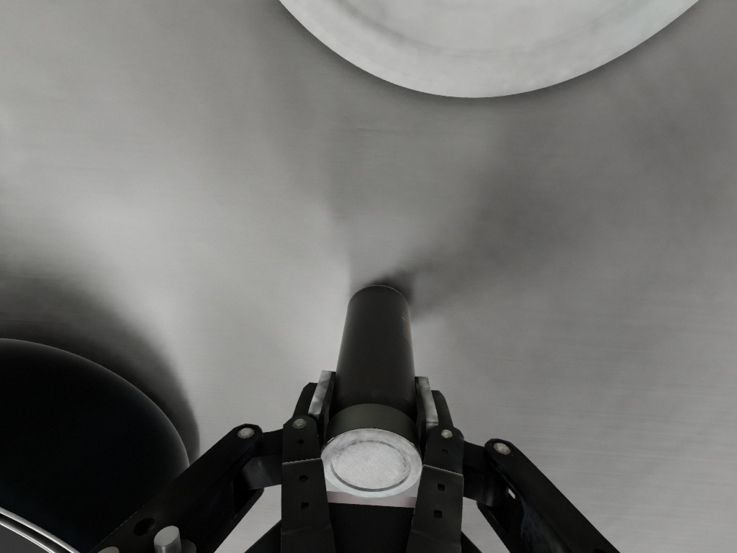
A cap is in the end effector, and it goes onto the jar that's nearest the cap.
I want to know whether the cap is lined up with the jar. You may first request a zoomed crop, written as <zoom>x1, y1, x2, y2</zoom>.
<zoom>280, 360, 440, 520</zoom>
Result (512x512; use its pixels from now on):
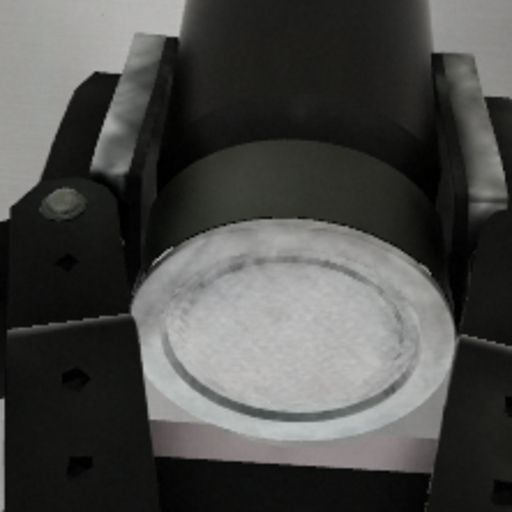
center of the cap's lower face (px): [294, 251]
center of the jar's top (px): [299, 205]
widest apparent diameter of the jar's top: 301 px
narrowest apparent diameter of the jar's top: 210 px
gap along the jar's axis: 4.5 mm
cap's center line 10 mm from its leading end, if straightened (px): [291, 320]
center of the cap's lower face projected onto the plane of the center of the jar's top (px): [295, 222]
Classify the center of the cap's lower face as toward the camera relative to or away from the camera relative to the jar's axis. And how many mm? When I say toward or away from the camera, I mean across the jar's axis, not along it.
away, 3.5 mm
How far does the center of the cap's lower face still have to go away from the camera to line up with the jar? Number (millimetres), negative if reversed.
-3.5
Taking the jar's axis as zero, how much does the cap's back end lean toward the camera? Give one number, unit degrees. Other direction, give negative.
+1
